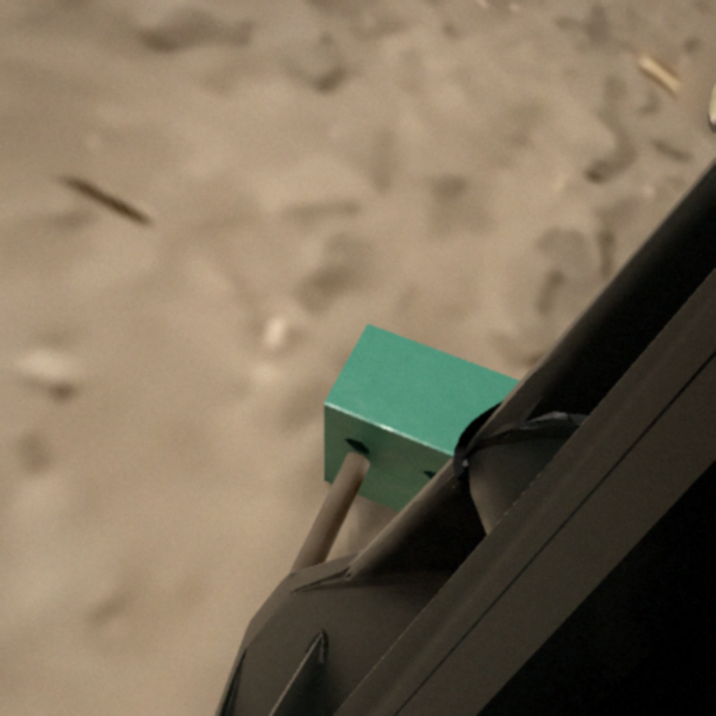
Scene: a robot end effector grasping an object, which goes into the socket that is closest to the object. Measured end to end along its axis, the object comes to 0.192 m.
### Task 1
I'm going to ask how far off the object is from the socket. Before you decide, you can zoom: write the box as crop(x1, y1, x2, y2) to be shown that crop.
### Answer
crop(270, 410, 420, 560)
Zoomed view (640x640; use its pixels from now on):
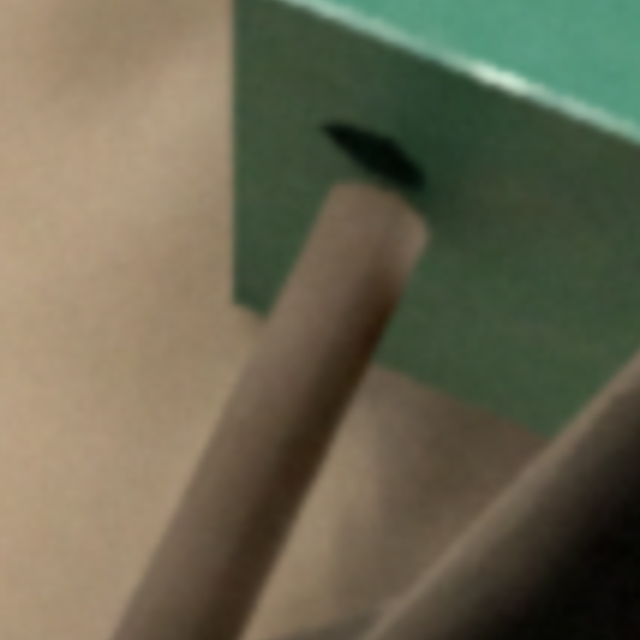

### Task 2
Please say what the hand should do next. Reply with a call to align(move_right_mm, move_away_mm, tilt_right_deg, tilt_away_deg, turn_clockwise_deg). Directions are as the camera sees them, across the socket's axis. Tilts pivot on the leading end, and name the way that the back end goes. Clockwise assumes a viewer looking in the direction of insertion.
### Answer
align(-1.7, -3.0, -1, 3, 0)

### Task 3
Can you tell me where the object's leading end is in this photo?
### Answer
[389, 209]

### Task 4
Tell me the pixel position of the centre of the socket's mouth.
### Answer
[372, 152]

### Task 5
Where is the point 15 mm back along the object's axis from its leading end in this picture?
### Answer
[248, 503]

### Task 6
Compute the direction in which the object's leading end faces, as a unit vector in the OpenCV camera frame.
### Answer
[0.39, -0.72, 0.57]

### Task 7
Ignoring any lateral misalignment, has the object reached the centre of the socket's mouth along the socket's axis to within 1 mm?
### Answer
yes

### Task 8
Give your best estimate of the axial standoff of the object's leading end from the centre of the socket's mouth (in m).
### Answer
0.0006 m

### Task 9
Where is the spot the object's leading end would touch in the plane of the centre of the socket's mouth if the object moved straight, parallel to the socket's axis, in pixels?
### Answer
[395, 198]
